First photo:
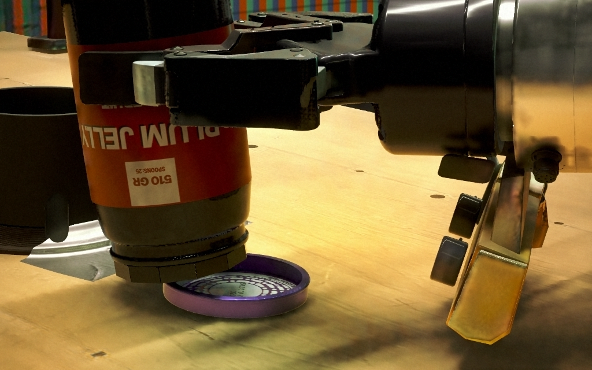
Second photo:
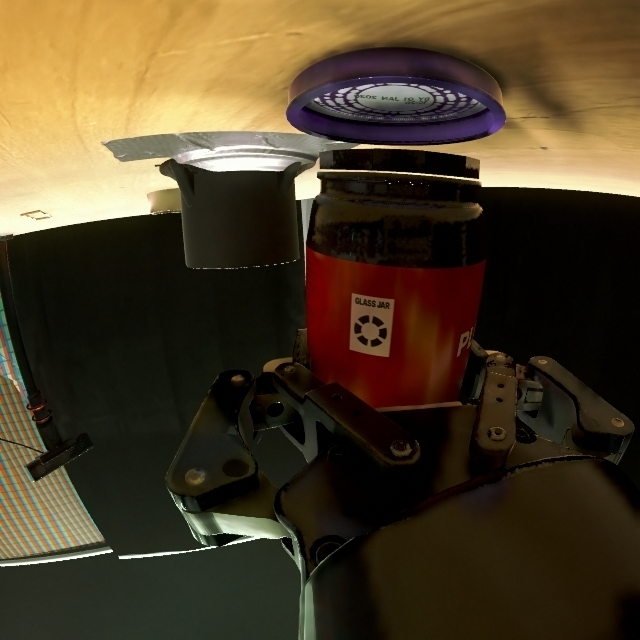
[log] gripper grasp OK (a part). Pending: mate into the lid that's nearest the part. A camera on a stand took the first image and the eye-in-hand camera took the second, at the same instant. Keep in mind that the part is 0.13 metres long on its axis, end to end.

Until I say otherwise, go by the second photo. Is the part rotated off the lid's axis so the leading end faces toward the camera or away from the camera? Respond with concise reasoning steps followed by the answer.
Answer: If it were straight, the part would be seen about 78° from end-on
It's seen about 86° from end-on
Its tail end leans 86 - 78 = 8° away from the camera, so its leading end points toward the camera
Answer: Toward
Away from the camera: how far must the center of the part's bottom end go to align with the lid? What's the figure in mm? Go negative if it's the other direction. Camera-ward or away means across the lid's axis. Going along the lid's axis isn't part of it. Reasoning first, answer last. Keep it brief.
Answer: The second photo: leading end at (399, 152), lid at (396, 120)
The first photo: leading end at (182, 263), lid at (236, 275)
Let g be the gap along the axis, d the offset away from the second photo's camera, and s the offset to the right in the second photo
s ≈ 0.9 mm
In the second photo it looks 12.5 mm out along the axis: 0.95 g + 0.3 d = 12.5
In the first photo it looks -24.1 mm across the axis (right is positive): -1.0 d - 0.01 s = -24.1
Solving: g = 5.6 mm, d = 24.1 mm
Answer: -24.1
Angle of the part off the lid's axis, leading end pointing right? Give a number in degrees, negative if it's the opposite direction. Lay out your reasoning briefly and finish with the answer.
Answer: Leading end at (399, 152)
50 mm back along its center line: (394, 277)
If it were straight, that would be at (398, 282)
The difference has a component of 5.0 px left
At about 2.5 px/mm, that's 5.0 / 2.5 = 2.0 mm
Its tail end leans asin(2.0 / 50) = 2° that way, so its leading end points right
Answer: +2
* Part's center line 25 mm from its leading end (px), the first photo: (174, 209)
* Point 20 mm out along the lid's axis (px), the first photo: (237, 232)
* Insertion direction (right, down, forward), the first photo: [-0.03, 0.97, 0.26]
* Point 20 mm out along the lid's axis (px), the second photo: (397, 181)
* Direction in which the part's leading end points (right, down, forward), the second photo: [-0.01, -0.90, -0.43]
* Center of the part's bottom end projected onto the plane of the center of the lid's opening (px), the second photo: (399, 138)
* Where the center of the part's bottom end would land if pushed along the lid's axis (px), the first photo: (182, 275)
